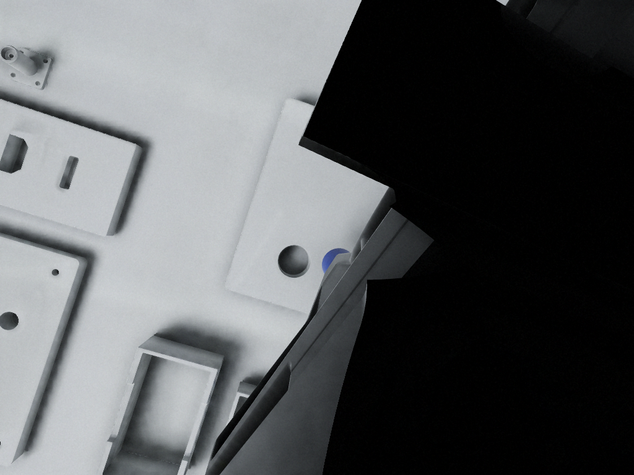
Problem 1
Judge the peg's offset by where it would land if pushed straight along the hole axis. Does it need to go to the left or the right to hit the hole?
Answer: left
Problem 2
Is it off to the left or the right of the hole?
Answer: right
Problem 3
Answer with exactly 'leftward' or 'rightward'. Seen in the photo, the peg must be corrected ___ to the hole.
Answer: leftward
